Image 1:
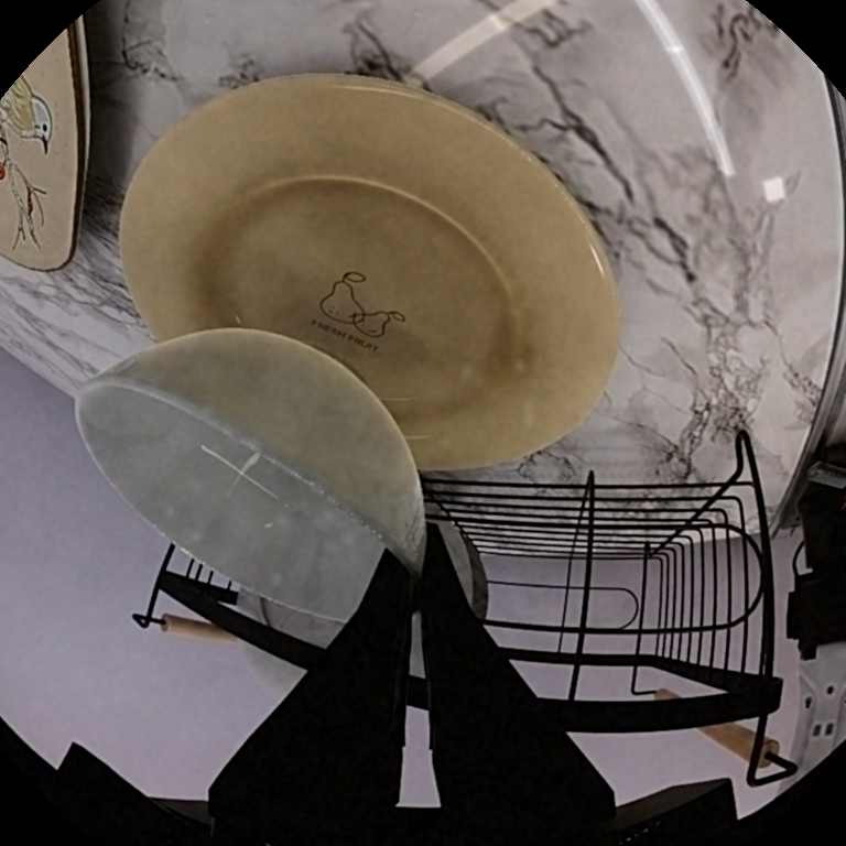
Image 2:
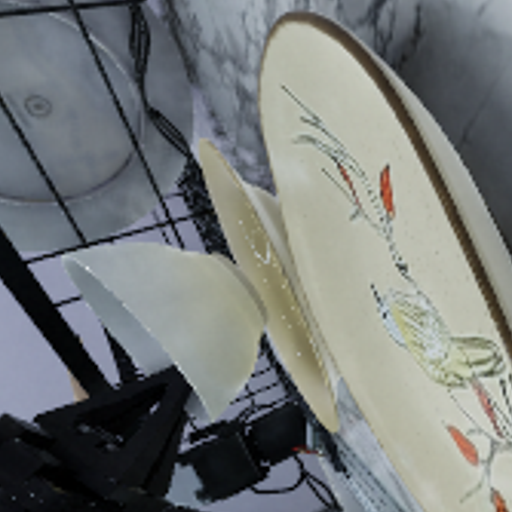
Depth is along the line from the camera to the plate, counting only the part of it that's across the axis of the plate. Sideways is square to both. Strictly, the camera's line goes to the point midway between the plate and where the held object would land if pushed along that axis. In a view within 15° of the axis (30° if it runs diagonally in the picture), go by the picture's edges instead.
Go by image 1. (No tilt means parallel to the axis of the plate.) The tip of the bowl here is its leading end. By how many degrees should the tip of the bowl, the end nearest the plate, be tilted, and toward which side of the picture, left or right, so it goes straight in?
9° to the left

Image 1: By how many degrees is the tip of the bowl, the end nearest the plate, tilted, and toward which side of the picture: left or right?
9° to the right

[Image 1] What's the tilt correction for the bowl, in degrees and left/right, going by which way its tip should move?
9° left

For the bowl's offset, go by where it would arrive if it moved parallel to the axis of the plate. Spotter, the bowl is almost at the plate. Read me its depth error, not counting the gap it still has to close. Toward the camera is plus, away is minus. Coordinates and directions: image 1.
-10 mm

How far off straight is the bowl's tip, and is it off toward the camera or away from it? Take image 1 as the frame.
14°, away from the camera

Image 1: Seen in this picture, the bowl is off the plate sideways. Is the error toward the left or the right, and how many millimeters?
Toward the left, 2 mm

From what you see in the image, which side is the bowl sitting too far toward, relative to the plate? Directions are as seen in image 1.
The left

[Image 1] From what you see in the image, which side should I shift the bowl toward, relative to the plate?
The right
